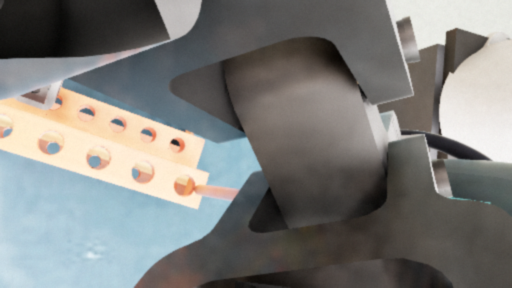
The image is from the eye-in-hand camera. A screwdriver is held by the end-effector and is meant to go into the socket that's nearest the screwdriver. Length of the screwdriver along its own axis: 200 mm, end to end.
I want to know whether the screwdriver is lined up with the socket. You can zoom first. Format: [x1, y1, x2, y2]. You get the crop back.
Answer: [150, 140, 250, 240]
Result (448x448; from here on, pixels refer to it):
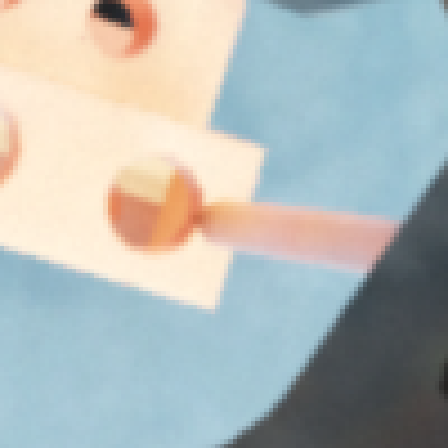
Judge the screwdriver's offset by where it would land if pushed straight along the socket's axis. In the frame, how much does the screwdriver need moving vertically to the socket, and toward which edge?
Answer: 1.3 mm, toward the top edge
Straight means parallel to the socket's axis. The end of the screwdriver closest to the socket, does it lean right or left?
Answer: It leans left.
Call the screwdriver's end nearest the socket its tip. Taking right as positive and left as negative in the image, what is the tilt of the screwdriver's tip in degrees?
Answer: -3.6°
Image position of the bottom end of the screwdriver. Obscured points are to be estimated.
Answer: [200, 219]
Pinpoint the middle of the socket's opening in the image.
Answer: [155, 204]
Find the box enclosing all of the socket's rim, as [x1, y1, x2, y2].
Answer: [108, 157, 202, 252]
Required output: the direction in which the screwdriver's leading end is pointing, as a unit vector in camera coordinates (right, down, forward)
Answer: [-0.43, 0.04, 0.90]
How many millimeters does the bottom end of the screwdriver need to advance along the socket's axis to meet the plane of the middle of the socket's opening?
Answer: Can't tell exactly when looking along the axis: roughly 0 to 28 mm. A look from the side would help.
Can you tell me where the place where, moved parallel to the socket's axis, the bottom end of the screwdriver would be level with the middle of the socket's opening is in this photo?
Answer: [169, 214]
